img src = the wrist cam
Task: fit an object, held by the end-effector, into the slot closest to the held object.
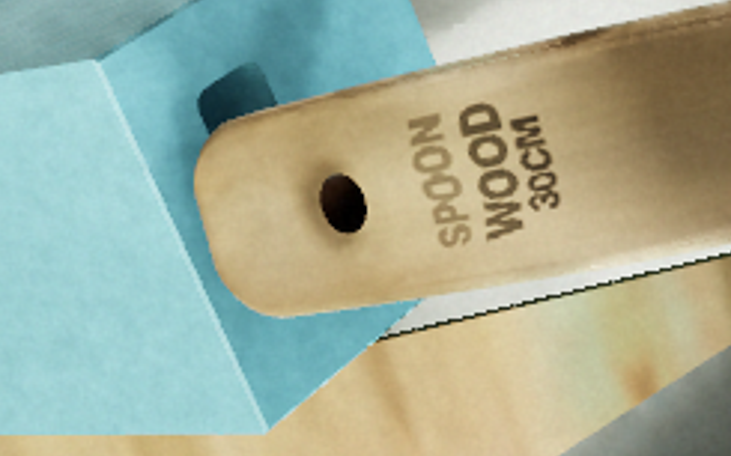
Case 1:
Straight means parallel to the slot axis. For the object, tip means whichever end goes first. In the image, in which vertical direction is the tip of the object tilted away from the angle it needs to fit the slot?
Down
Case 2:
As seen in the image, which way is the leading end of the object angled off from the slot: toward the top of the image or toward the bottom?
bottom
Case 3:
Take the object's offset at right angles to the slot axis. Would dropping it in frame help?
No
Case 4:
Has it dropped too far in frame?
Yes
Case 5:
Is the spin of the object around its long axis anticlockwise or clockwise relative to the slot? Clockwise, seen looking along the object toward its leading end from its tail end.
Clockwise
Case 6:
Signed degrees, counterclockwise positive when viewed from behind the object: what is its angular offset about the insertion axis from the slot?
-14
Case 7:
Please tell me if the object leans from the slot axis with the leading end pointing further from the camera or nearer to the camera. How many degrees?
Nearer, 2°
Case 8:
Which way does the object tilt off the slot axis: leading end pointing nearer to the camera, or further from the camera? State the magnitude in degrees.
Nearer, 2°
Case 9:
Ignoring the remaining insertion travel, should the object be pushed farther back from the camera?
Yes.
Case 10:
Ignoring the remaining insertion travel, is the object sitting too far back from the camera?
No.
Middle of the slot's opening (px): [268, 176]
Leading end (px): [222, 223]
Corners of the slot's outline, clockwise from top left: [191, 96], [256, 54], [342, 250], [281, 297]
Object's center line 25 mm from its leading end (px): [392, 188]
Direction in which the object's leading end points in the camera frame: [-0.81, 0.19, 0.56]
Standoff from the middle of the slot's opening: 2.1 mm
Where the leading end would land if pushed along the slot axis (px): [209, 224]
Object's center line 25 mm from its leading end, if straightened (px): [388, 209]
